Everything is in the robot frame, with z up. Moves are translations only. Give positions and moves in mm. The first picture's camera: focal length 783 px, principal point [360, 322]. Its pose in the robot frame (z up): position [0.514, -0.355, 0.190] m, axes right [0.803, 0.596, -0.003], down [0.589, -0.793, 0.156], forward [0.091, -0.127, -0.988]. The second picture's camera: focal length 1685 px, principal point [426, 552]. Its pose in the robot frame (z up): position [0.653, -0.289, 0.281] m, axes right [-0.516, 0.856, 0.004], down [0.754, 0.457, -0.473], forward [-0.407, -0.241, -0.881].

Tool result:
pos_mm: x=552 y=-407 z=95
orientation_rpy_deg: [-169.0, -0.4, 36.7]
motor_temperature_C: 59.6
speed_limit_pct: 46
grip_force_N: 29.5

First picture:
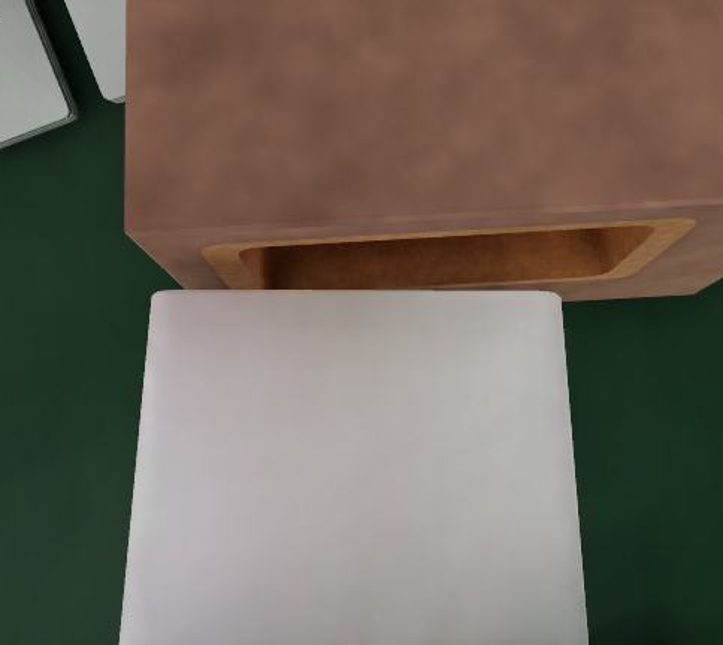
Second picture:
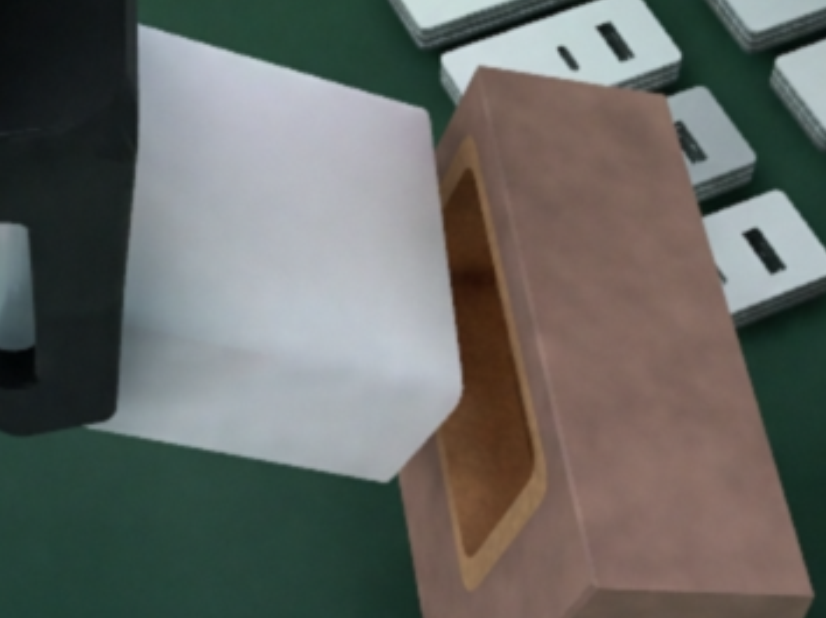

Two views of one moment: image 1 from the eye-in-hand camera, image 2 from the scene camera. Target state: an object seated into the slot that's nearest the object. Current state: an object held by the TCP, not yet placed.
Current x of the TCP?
552 mm
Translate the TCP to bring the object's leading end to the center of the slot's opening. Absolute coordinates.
x=557 y=-393 z=94
